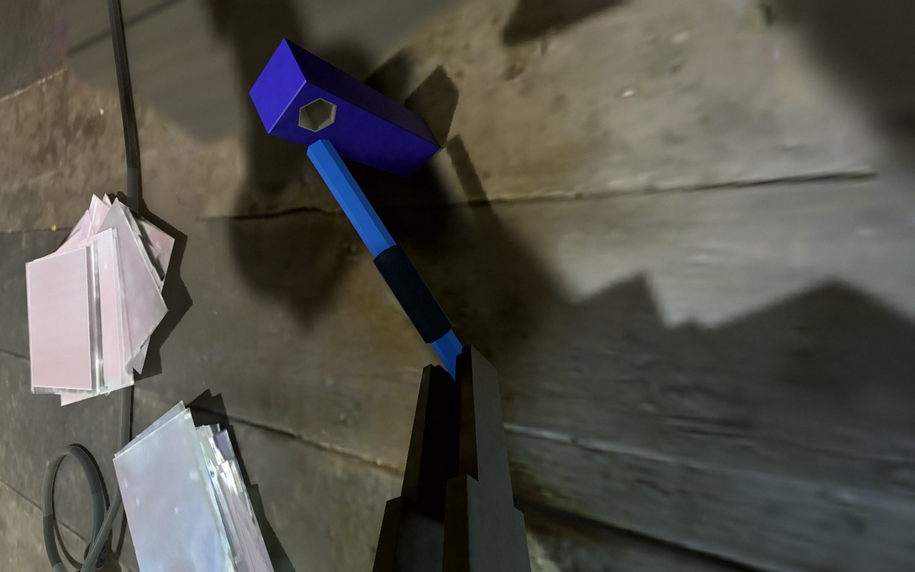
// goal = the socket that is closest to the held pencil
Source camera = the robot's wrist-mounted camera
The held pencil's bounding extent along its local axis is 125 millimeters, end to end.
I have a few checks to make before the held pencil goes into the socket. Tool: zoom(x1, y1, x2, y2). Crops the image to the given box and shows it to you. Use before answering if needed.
zoom(210, 80, 380, 250)
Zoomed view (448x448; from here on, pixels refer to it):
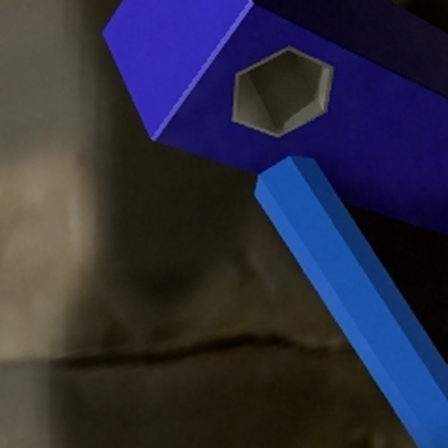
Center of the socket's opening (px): [283, 93]
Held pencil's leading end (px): [283, 176]
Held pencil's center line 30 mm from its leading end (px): [405, 363]
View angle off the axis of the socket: 47.4°
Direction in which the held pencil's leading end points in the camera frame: [-0.54, -0.84, -0.04]
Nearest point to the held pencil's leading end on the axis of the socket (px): [321, 170]
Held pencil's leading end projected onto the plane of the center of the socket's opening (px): [245, 98]
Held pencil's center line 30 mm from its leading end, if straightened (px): [372, 356]
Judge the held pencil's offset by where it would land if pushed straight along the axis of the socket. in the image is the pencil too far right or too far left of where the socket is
too far left
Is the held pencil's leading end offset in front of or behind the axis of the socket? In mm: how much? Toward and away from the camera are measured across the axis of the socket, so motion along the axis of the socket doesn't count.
In front, 1.7 mm
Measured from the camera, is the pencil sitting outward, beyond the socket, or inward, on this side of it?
Inward
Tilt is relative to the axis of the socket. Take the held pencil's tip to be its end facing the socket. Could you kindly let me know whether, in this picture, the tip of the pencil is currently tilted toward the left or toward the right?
The tip is tilted toward the left.
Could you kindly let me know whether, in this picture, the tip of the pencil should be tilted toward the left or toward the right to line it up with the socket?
The tip should be tilted toward the right.
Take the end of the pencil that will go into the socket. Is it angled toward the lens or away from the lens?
Toward the lens
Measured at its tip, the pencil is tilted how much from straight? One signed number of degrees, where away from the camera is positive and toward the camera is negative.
-14.5°
